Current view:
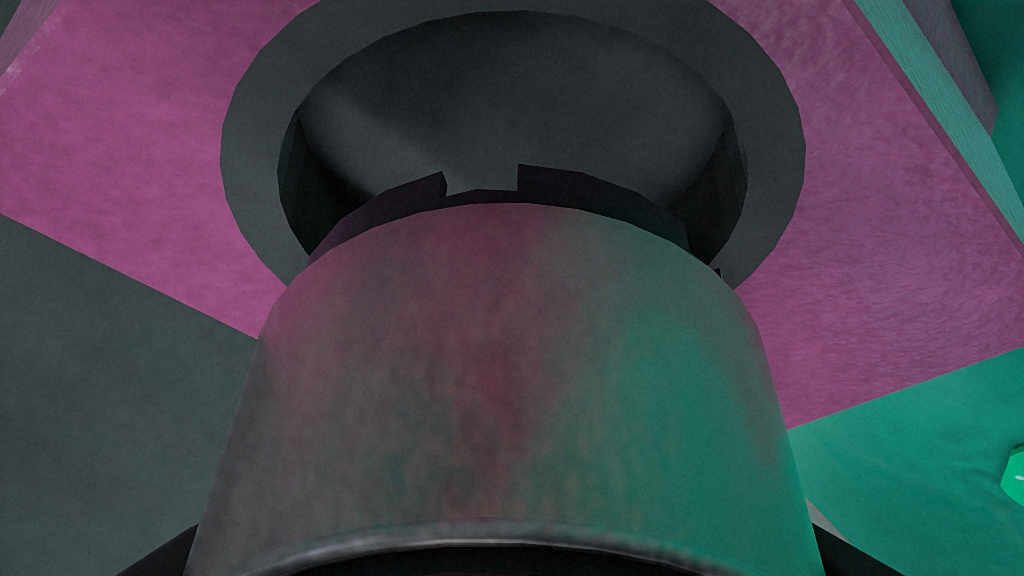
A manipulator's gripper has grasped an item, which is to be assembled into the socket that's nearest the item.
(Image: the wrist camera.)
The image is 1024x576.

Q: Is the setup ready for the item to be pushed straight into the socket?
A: Not yet. Tilt the item's back end 10° away from the camera, pivoting on its leading end. Then push it straight in.
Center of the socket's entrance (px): (512, 207)
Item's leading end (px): (511, 343)
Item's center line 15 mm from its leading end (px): (508, 476)
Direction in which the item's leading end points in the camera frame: [0.02, -0.68, 0.73]
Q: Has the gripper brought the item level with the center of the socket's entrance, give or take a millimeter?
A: No
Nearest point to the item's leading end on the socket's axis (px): (512, 341)
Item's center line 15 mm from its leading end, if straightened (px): (511, 492)
